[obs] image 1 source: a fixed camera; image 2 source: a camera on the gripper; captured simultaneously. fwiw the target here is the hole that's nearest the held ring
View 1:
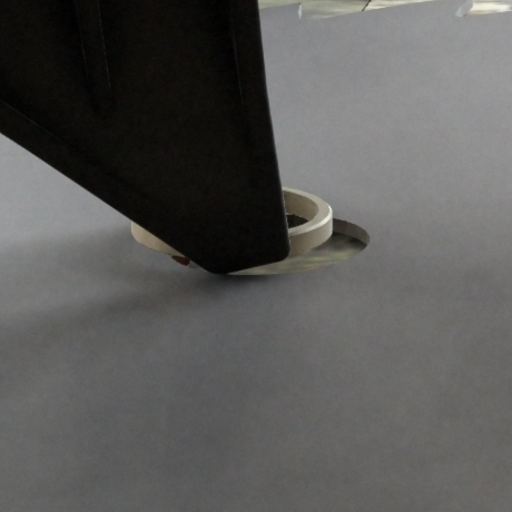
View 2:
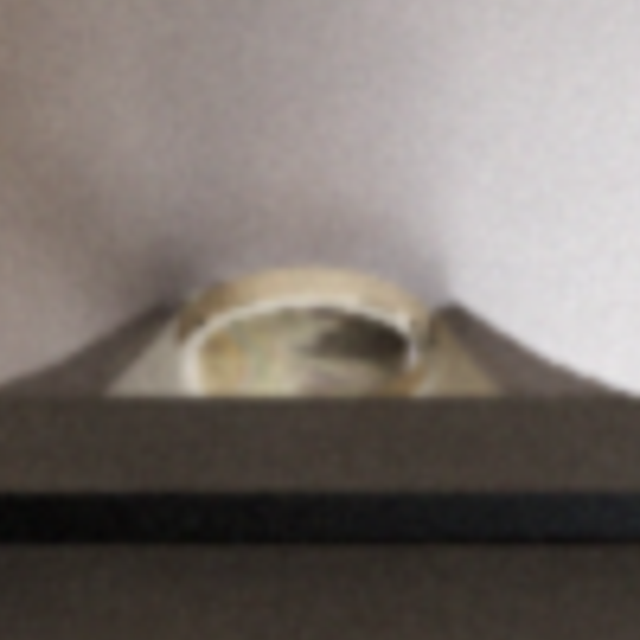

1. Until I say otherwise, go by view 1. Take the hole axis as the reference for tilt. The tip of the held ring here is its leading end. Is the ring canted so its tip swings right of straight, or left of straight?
Left
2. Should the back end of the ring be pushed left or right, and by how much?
Left, 3°
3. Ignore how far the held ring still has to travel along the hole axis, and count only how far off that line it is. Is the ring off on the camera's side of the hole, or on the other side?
the other side
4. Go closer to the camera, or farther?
Closer.
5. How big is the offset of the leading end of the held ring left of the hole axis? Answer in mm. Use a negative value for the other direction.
5.5
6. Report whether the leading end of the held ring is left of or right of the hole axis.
Left
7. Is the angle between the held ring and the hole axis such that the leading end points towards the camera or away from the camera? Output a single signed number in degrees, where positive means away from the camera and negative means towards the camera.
0
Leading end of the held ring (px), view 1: [231, 231]
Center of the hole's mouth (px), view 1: [269, 243]
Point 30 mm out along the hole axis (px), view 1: [256, 51]
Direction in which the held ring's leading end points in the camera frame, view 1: [0.01, 0.97, 0.25]
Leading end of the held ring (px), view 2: [307, 343]
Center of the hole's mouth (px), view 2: [279, 356]
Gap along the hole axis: 1.6 mm
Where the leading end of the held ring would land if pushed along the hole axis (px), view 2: [307, 330]
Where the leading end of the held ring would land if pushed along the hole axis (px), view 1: [232, 241]
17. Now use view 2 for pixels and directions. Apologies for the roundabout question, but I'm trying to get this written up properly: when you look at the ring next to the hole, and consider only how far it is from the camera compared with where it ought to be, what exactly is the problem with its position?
It's too close to the camera
